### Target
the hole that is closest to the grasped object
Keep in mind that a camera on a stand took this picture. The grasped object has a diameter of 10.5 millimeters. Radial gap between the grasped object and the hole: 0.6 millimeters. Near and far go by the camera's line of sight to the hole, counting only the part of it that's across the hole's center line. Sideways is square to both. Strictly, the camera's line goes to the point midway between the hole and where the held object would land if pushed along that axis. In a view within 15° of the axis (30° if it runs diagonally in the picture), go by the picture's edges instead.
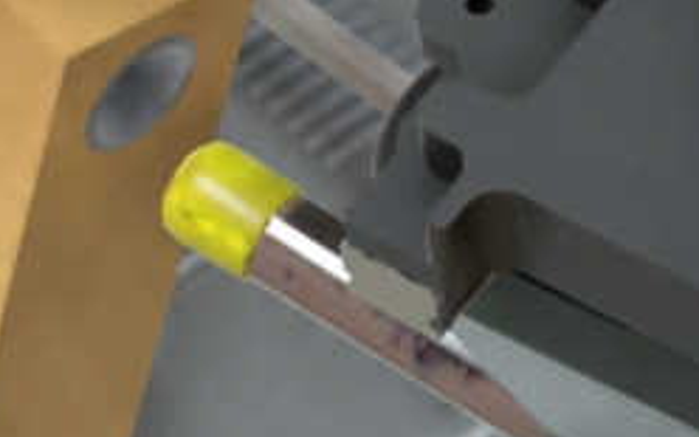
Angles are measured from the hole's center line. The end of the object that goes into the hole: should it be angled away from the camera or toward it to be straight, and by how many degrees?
Away from the camera, 7°
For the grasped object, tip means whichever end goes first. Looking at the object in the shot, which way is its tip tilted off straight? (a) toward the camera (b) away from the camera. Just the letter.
a
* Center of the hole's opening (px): (141, 93)
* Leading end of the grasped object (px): (185, 180)
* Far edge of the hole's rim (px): (161, 111)
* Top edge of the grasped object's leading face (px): (213, 136)
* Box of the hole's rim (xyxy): [96, 45, 186, 141]
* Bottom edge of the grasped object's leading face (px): (157, 223)
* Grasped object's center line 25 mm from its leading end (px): (400, 313)
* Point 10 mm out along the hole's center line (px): (211, 157)
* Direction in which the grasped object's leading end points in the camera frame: [-0.80, -0.49, 0.35]
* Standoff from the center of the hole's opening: 0.91 cm
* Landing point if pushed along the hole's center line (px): (122, 122)
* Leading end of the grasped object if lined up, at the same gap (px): (205, 151)
